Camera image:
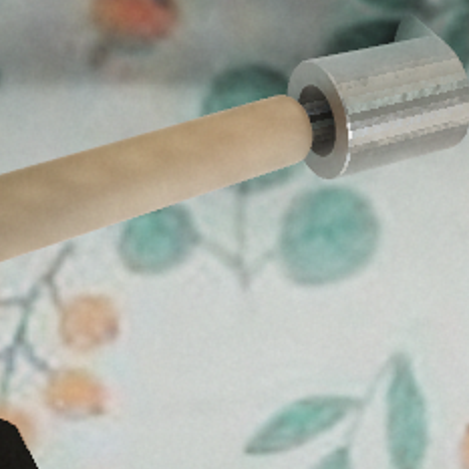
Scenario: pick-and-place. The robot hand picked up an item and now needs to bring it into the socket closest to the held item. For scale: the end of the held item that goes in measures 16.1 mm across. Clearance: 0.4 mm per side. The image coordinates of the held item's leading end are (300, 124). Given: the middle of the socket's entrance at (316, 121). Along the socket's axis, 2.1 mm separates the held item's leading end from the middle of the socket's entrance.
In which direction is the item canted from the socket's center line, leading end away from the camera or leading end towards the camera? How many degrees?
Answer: 6° away
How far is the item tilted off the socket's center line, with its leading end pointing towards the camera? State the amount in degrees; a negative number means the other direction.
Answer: -6
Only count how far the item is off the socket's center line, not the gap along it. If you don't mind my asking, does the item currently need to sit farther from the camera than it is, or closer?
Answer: closer
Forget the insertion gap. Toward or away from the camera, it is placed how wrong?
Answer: Too far away from the camera
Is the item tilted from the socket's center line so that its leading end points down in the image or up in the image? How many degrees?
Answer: 3° up
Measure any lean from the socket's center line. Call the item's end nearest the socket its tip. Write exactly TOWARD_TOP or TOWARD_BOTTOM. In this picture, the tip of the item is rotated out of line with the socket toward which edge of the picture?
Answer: TOWARD_TOP
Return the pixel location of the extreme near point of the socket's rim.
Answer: (333, 116)
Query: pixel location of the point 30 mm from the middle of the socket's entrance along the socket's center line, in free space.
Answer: (197, 149)
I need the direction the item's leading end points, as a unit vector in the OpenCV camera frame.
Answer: [0.78, -0.25, 0.57]
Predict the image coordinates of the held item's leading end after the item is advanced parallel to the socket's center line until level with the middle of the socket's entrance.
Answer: (308, 123)
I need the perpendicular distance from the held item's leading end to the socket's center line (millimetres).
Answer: 3.9
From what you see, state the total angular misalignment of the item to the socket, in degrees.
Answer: 7
